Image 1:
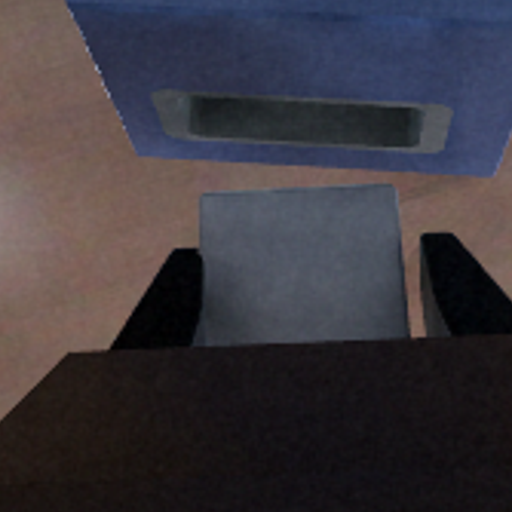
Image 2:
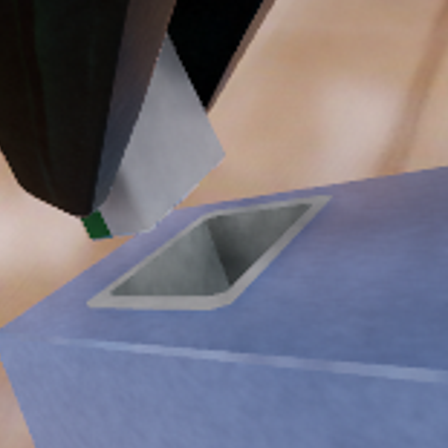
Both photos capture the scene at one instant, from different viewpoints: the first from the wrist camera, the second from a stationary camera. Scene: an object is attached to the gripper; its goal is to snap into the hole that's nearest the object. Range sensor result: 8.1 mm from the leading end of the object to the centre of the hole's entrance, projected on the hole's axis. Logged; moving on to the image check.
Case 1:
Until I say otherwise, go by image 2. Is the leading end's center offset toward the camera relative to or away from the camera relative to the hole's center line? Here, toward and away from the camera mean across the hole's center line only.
Away
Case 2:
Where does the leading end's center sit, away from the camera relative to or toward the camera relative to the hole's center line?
Away
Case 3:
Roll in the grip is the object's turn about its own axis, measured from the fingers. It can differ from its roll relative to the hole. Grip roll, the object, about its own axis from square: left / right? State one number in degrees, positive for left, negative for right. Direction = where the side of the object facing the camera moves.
-2
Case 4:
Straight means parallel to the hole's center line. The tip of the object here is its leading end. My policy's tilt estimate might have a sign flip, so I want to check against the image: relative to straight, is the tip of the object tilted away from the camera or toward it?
The tip is tilted away from the camera.
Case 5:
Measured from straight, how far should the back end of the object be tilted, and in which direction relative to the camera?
5°, away from the camera
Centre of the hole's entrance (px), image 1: x=301, y=122
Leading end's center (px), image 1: x=297, y=195
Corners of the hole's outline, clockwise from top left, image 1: x=176, y=95, x=426, y=108, x=418, y=148, x=189, y=135
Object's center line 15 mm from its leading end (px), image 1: x=304, y=315
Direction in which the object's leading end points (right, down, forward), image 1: [-0.03, -0.91, 0.41]
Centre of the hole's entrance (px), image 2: x=213, y=247
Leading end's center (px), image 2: x=161, y=199
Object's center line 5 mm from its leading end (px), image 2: x=147, y=169
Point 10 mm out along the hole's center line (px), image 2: x=188, y=181
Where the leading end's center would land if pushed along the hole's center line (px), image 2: x=181, y=250
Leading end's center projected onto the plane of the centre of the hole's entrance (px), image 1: x=300, y=135
